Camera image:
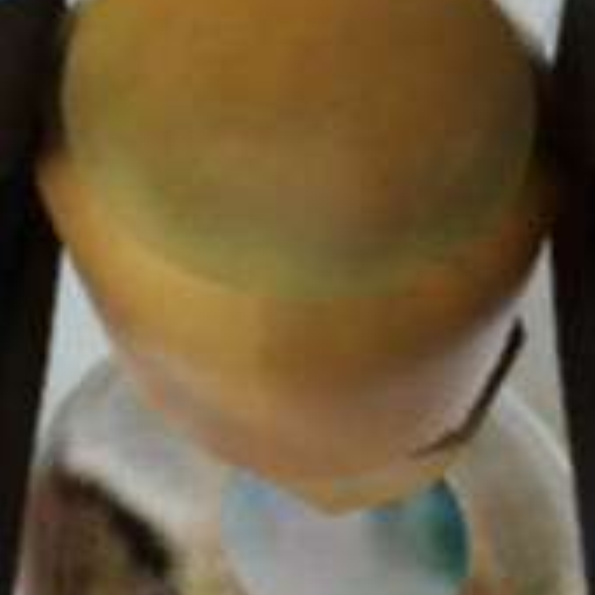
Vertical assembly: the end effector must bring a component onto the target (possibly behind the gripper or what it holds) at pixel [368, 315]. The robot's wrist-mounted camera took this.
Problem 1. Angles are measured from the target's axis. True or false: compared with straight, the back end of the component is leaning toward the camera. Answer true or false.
false
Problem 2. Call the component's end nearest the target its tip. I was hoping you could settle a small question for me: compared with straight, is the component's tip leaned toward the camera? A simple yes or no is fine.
Yes
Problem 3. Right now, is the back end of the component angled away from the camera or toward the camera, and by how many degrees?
Away from the camera, 4 degrees
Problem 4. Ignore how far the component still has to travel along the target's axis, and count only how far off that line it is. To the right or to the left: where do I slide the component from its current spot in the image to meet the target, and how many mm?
To the right, 6 mm
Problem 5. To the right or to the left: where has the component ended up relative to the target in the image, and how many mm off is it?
To the left, 6 mm
